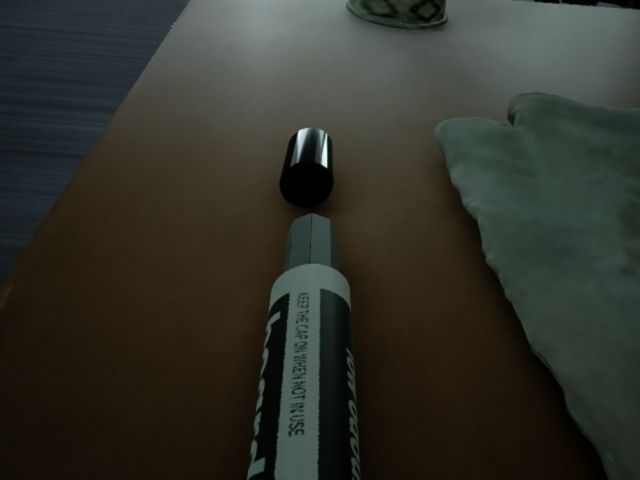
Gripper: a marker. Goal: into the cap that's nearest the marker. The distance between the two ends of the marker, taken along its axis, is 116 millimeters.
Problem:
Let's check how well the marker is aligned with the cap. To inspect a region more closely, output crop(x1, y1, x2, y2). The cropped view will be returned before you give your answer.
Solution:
crop(230, 140, 490, 400)
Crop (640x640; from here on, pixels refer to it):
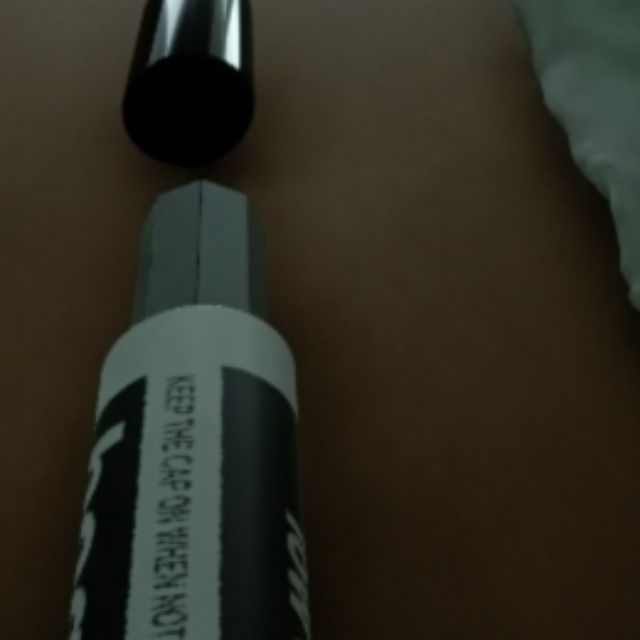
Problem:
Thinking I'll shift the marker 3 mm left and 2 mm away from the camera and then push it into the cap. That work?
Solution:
Not yet. Tilt the marker's back end 5.1° away from the camera, pivoting on its leading end. Then make that move, and guide it straight in.
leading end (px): [203, 232]
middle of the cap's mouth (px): [187, 112]
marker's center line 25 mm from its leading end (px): [197, 380]
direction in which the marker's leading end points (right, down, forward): [0.01, -0.57, 0.82]
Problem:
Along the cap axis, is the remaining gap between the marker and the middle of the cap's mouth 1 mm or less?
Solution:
no
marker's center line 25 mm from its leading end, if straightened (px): [190, 396]
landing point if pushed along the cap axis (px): [212, 101]
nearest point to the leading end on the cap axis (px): [174, 243]
